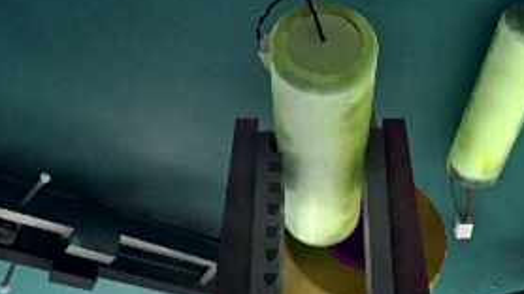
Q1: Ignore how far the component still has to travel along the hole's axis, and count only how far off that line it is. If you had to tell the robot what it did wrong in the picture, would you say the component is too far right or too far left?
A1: I'd say it's too far left.

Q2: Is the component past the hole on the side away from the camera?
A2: No

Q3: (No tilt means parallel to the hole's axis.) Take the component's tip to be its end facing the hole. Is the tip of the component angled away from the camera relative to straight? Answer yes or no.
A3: yes

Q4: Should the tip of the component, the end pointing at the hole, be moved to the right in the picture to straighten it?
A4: No

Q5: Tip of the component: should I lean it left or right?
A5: Left.

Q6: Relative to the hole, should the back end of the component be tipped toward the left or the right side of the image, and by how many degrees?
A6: Toward the right side, 4 degrees
